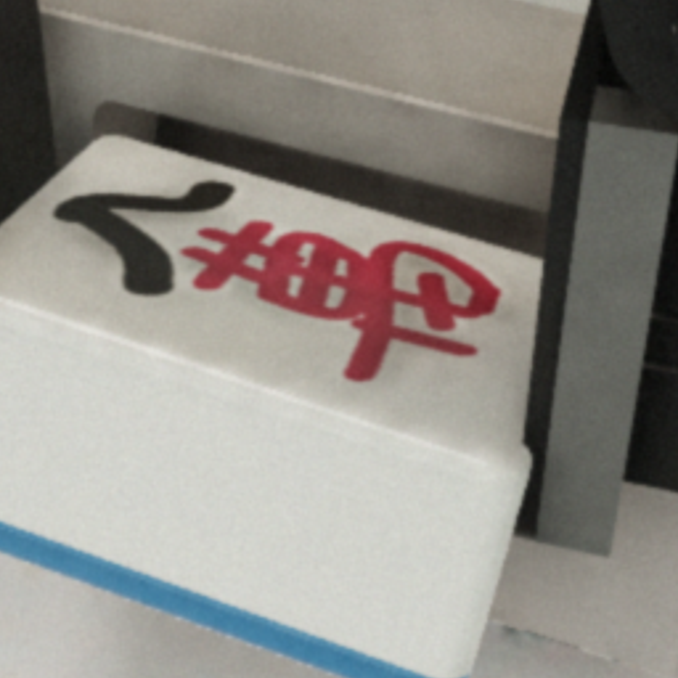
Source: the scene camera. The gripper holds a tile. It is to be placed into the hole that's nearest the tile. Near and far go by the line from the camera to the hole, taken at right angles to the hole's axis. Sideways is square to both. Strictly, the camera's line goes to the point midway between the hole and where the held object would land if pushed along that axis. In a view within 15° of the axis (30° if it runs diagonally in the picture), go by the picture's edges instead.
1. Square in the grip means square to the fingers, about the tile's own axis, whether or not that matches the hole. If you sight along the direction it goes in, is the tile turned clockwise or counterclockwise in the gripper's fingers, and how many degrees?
Clockwise, 7.5 degrees

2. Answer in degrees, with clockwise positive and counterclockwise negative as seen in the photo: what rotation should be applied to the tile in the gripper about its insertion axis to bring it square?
-7.5°

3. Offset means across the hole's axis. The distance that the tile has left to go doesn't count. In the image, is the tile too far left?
No

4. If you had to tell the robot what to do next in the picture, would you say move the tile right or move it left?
I'd say move it left.

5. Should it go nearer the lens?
Yes
